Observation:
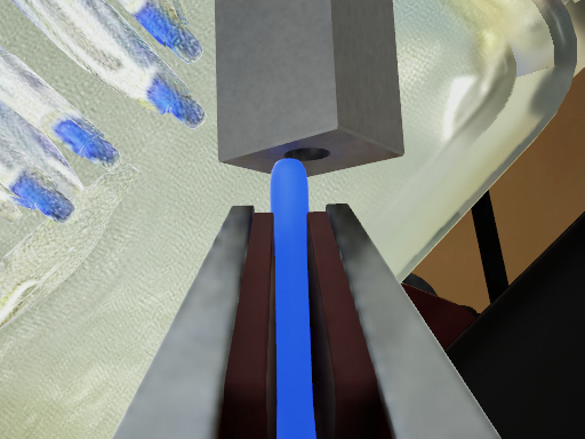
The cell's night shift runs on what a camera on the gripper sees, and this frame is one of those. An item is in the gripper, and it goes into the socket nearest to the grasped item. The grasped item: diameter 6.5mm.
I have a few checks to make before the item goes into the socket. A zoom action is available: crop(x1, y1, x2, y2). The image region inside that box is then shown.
crop(190, 90, 430, 330)
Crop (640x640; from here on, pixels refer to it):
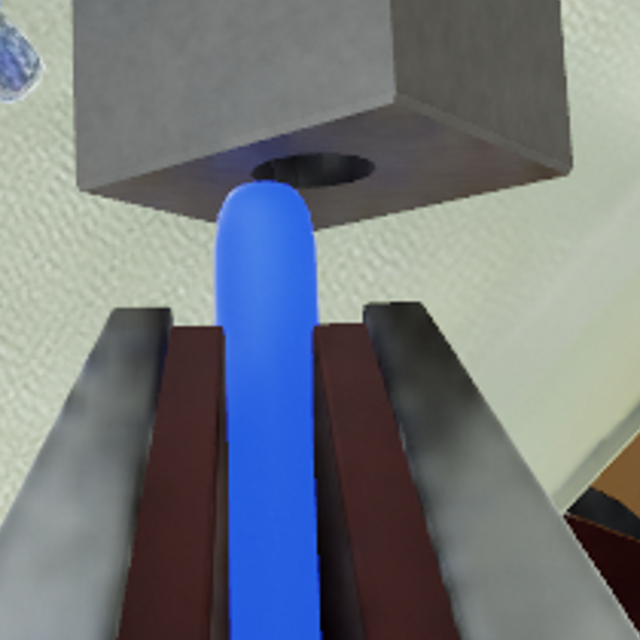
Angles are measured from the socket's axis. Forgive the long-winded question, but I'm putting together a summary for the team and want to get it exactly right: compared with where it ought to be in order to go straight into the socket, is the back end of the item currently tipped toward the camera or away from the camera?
Toward
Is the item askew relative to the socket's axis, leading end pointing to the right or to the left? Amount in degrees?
Right, 1°
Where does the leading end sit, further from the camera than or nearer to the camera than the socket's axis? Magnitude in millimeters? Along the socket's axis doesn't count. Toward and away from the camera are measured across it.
Nearer, 3.6 mm
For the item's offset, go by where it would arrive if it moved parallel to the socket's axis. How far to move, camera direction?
3.6 mm away from the camera.
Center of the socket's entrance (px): (313, 171)
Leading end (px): (263, 193)
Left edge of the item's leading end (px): (219, 195)
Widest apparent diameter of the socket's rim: 125 px
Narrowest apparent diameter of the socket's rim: 34 px
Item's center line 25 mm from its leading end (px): (273, 573)
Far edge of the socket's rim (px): (312, 188)
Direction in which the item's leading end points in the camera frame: [-0.03, -0.92, 0.40]
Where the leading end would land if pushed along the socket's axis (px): (262, 159)
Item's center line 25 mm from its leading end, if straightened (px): (280, 583)
